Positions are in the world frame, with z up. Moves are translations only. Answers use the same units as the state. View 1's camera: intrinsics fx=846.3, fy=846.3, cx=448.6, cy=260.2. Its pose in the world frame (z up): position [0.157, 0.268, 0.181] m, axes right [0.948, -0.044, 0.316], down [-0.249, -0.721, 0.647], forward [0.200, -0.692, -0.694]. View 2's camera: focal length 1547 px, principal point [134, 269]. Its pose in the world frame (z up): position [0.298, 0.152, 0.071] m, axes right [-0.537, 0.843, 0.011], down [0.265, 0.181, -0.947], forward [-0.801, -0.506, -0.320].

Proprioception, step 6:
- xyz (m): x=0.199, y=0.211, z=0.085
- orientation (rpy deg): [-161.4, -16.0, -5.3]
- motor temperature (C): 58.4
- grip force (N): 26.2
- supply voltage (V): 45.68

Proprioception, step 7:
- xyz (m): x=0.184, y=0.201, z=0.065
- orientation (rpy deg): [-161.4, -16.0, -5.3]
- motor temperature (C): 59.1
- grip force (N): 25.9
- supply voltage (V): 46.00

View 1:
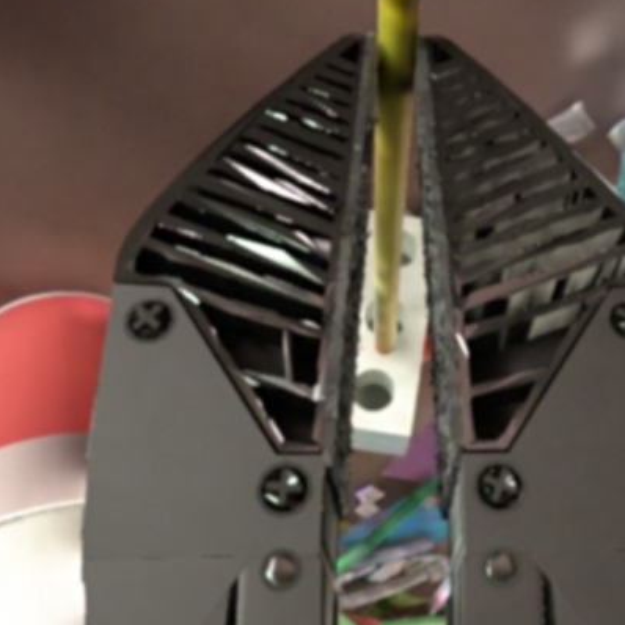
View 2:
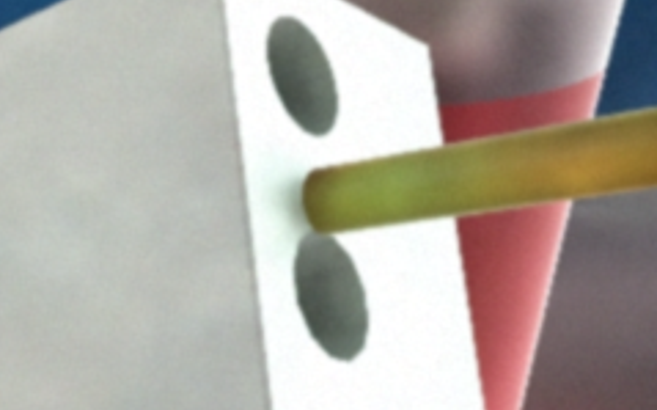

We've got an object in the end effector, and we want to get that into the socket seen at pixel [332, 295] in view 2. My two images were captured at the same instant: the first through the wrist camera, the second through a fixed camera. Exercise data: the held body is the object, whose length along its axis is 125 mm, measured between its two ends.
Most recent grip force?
25.9 N
